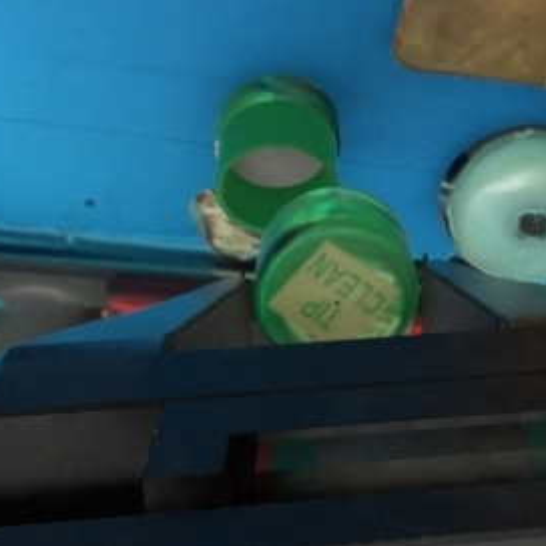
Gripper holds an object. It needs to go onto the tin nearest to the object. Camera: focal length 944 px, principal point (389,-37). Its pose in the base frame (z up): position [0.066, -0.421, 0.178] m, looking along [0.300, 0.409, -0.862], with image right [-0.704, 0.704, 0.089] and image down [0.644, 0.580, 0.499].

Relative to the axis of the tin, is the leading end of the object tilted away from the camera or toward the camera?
Away

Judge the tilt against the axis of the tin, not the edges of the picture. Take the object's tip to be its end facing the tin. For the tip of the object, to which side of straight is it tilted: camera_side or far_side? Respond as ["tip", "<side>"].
["tip", "far_side"]

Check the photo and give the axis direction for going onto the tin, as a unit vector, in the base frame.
[0.00, 0.00, -1.00]

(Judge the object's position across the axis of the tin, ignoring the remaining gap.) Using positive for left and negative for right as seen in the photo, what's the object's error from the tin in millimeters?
-11.4 mm

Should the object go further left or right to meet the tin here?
left

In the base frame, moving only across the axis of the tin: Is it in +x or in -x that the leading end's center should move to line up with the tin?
+x

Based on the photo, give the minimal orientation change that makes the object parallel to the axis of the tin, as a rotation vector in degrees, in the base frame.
[-16, 16, 0]

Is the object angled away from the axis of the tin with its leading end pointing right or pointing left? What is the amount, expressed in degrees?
Right, 1 degree

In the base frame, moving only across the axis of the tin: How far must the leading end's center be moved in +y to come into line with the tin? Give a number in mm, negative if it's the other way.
-7.9

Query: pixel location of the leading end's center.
(334,260)

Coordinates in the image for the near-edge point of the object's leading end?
(334,187)

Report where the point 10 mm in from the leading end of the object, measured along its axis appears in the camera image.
(335,284)

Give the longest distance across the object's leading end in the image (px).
154 px

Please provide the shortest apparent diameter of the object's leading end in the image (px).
144 px

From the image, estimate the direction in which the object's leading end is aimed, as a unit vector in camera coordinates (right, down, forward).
[-0.08, -0.13, 0.99]

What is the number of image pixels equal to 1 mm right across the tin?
4.7

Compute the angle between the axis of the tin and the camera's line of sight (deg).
43 degrees

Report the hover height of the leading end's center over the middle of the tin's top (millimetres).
20.9 mm

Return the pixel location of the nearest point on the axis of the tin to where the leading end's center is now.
(275,265)

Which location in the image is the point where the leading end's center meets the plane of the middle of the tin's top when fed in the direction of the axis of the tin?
(330,185)
